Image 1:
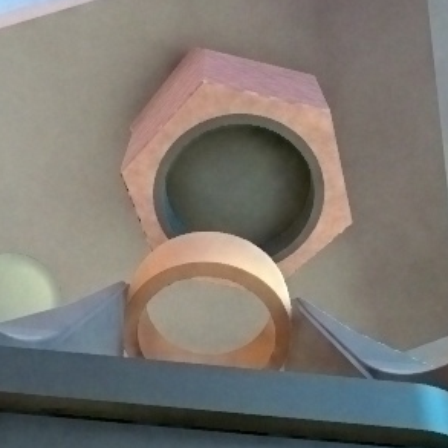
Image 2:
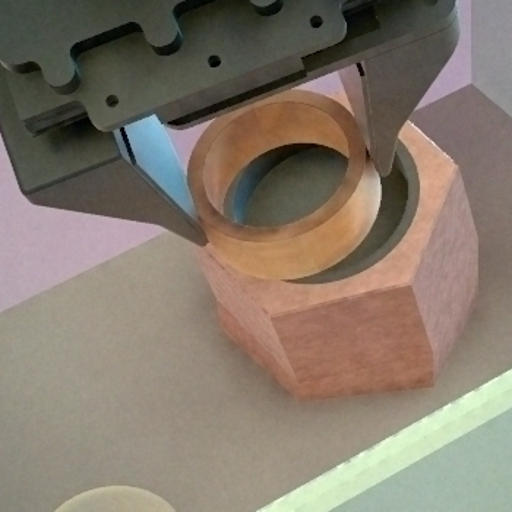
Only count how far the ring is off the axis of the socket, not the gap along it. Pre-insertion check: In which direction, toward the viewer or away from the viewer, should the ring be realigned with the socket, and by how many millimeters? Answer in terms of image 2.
Away from the viewer, 17 mm

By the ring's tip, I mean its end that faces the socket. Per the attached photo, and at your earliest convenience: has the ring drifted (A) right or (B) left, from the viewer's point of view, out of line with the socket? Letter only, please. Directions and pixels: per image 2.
B

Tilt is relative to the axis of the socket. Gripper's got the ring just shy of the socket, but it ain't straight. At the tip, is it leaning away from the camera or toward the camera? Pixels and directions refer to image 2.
Toward

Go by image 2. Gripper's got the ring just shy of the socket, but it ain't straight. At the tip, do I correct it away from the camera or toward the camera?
Away
